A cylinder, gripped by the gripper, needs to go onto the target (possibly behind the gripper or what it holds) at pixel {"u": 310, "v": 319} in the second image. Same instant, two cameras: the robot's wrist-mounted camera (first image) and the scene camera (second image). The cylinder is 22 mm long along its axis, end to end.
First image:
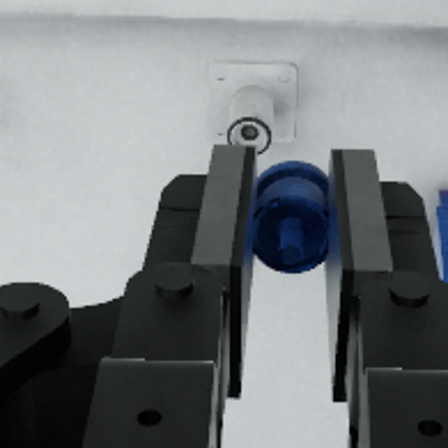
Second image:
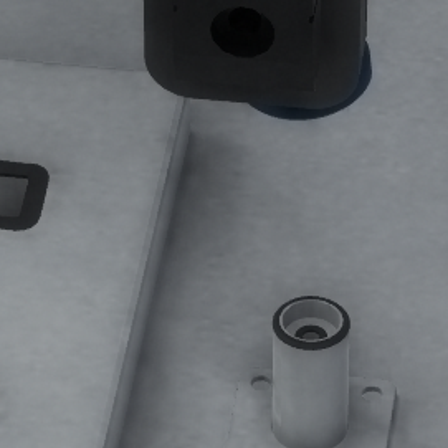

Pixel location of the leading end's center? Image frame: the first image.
(292,198)
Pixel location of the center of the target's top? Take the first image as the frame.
(249,137)
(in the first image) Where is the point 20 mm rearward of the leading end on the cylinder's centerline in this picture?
(291,249)
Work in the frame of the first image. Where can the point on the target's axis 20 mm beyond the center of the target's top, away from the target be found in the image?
(244,190)
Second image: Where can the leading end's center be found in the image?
(305,80)
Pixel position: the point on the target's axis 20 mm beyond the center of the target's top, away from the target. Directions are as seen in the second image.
(314,176)
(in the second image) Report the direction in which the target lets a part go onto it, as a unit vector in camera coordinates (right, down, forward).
[-0.01, 0.77, 0.64]
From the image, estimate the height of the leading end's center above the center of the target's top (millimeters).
26 mm
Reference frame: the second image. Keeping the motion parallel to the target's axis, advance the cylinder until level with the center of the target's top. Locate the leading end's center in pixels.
(300,268)
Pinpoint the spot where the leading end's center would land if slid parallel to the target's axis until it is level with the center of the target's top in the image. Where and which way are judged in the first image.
(293,129)
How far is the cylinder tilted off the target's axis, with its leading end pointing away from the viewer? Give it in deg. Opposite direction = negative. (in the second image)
-0.7
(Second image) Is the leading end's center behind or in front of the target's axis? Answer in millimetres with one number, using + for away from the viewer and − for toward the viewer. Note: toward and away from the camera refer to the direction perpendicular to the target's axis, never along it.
8
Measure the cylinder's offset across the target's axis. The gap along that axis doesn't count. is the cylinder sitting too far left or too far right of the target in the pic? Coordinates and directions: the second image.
too far left
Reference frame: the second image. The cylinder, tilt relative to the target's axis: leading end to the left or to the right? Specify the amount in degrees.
right, 7.7°
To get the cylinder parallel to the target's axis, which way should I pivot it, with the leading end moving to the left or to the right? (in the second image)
left
